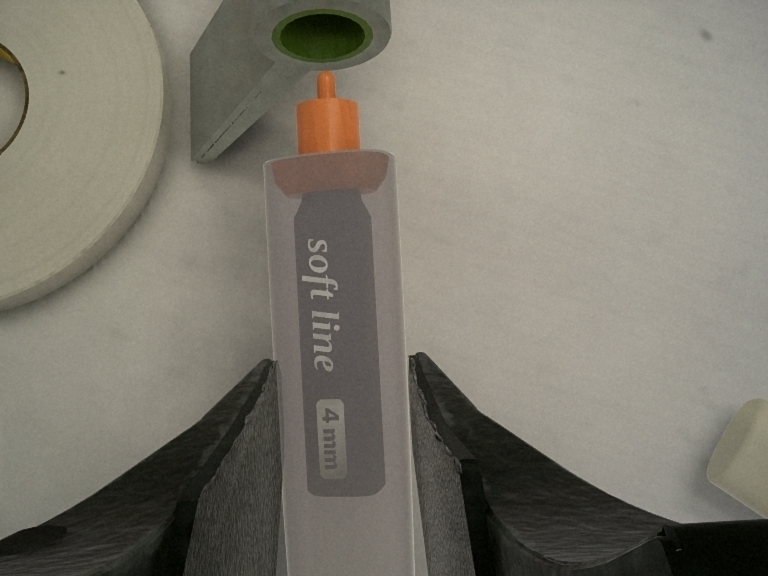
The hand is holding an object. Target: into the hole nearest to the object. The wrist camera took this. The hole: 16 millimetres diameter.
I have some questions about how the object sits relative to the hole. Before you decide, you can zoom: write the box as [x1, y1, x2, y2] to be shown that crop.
[140, 0, 480, 340]
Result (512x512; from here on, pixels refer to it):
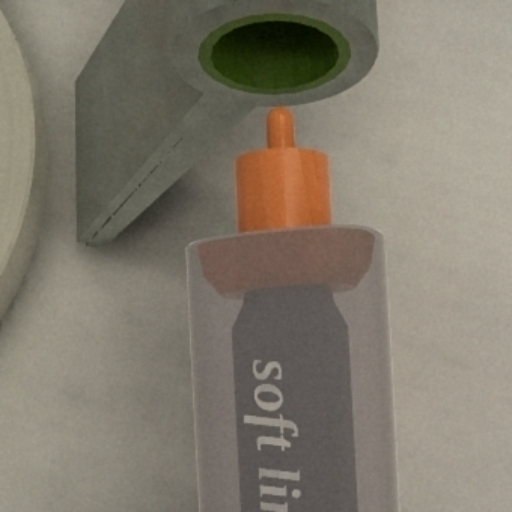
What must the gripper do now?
Swing the object's back end 10 degrees toward the camera, pivoting on its leading end. Then guide it straight in.
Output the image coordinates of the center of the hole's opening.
[274, 56]
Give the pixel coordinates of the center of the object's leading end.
[279, 107]
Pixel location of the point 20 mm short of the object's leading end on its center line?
[287, 265]
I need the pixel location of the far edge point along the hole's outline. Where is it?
[276, 89]
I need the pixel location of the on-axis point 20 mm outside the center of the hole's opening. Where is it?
[282, 204]
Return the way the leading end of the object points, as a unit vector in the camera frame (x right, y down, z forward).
[-0.05, -1.00, 0.03]
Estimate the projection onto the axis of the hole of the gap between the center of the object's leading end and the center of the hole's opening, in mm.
6.8
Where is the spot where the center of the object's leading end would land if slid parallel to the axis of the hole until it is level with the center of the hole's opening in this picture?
[276, 58]
